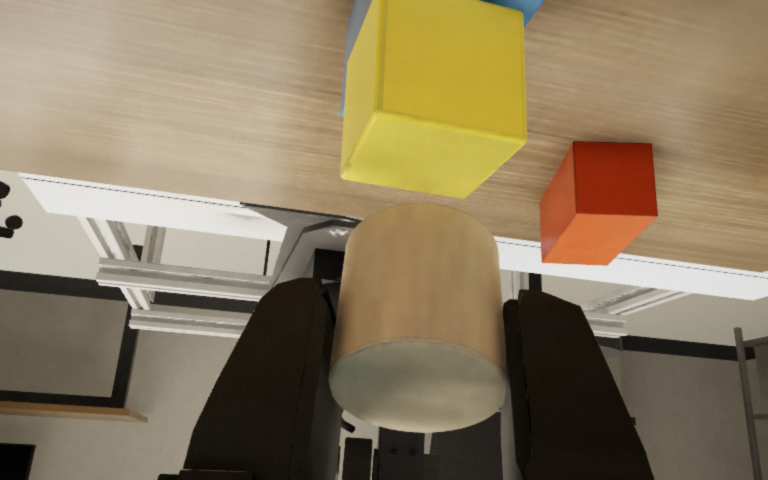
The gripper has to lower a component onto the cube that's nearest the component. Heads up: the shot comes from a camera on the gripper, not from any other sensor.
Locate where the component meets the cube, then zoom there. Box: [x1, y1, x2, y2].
[250, 30, 670, 450]
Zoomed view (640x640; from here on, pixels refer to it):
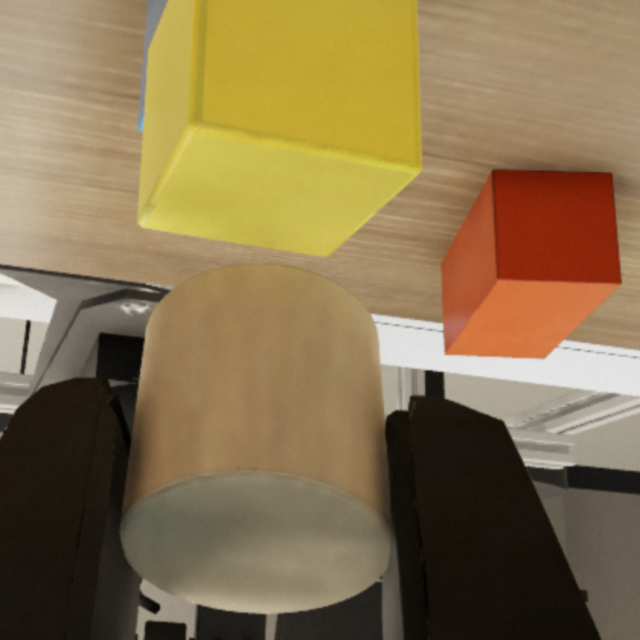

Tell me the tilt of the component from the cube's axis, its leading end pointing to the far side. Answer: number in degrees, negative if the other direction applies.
24

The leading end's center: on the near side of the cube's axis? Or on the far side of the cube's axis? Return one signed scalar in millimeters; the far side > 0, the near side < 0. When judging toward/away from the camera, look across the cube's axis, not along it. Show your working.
Leading end at (261, 344), cube at (268, 202)
Gap along the axis ≈ 17.2 mm
Pushed straight on, it lands at (264, 224)
Its miss has a component of 21.8 px to the far side
Scale that way ≈ 3.29 px/mm
Offset = 21.8 / 3.29 = 6.6 mm
So: 6.6

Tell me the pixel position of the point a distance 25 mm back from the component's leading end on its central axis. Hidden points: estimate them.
(255, 511)

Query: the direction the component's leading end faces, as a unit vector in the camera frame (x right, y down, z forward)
[0.07, -0.73, 0.68]

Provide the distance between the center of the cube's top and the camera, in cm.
12.4 cm

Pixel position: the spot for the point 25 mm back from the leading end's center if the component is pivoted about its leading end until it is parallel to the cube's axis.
(255, 541)

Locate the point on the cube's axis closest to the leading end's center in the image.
(265, 328)
